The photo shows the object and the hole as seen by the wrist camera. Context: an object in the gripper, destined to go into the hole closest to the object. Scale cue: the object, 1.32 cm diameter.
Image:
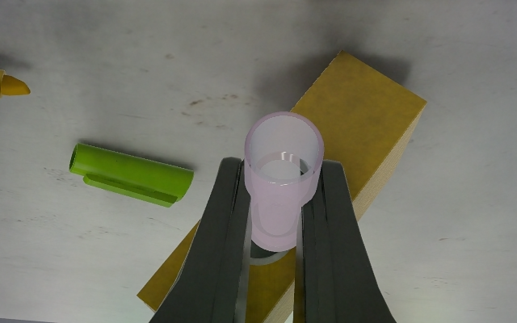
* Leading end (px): (276, 220)
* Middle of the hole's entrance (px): (258, 226)
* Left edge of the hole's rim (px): (226, 227)
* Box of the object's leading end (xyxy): [244, 190, 308, 252]
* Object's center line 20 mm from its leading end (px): (279, 190)
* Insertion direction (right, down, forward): [0.02, 0.40, 0.92]
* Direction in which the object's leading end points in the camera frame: [0.00, 0.36, 0.93]
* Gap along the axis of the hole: 0.0055 m
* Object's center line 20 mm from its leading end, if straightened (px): (277, 185)
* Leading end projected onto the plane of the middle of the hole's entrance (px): (276, 228)
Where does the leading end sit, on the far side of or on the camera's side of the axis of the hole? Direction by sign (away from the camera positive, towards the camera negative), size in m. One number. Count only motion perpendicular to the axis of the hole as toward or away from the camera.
-0.0004
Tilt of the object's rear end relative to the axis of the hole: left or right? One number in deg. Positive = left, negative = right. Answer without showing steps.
-1
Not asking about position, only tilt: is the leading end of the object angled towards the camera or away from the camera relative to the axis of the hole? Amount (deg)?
Away, 3°
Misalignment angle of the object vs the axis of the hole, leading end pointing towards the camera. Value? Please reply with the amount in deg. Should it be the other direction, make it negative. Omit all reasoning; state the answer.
-3
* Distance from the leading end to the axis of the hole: 0.0039 m
